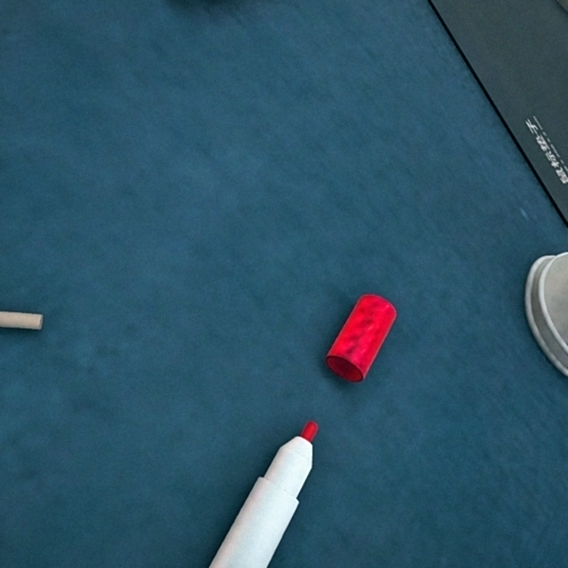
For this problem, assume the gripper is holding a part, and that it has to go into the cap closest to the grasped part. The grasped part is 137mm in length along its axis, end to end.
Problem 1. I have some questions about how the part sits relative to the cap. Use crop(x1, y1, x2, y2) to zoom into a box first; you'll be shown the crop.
crop(180, 320, 420, 560)
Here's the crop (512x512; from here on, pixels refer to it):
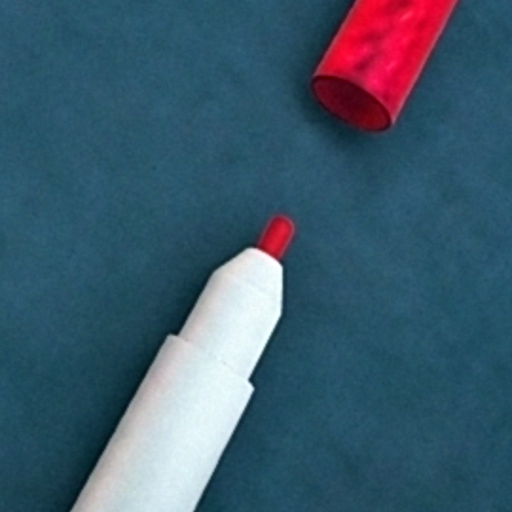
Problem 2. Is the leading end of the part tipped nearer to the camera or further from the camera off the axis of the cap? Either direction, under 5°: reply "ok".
ok
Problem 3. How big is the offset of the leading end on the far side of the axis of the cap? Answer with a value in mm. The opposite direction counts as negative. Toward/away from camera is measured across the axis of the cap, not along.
-0.4
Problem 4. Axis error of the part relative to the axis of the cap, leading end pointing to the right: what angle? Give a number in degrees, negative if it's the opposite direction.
-1
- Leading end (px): (285,218)
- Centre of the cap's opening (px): (349,104)
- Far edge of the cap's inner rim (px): (342,118)
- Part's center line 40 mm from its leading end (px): (153,470)
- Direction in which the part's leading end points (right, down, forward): [0.49, -0.72, 0.49]
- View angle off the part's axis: 74°
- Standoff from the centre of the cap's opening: 23.0 mm
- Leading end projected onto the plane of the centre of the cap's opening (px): (348,103)
